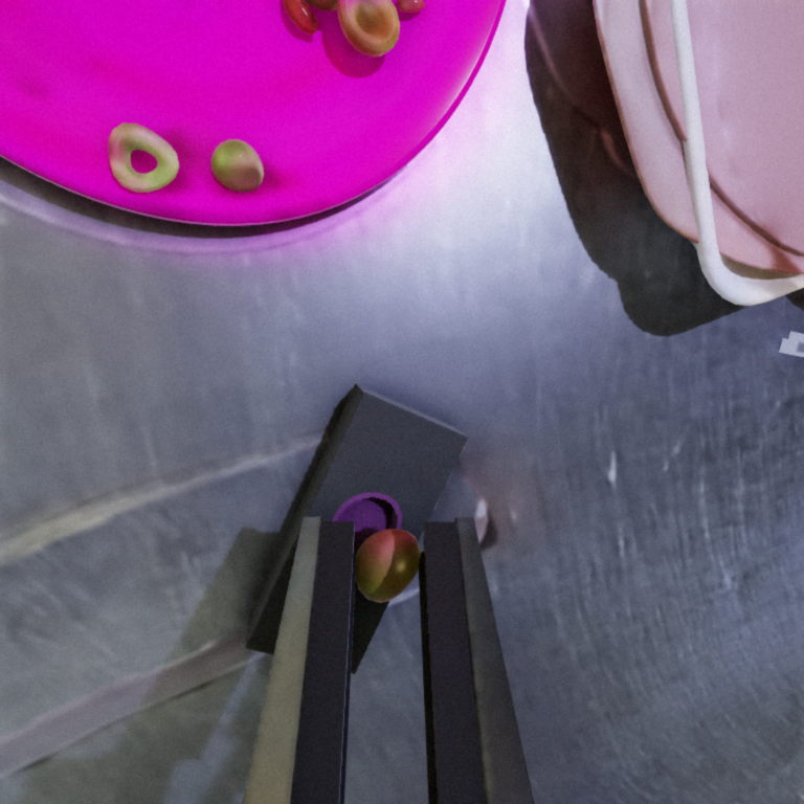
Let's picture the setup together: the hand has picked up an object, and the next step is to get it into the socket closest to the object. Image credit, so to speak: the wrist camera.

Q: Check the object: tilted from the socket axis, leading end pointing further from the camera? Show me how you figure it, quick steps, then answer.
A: Leading end at (385, 559)
10 mm back along its center line: (393, 582)
If it were straight, that would be at (393, 580)
The difference has a component of 1.7 px further from the camera
At about 3.51 px/mm, that's 1.7 / 3.51 = 0.5 mm
Its rear end leans asin(0.5 / 10) = 3° that way, so its leading end points nearer to the camera
So: No
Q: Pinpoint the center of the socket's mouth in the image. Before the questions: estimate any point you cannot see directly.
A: (366, 531)
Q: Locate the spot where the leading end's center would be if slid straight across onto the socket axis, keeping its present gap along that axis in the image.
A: (377, 561)
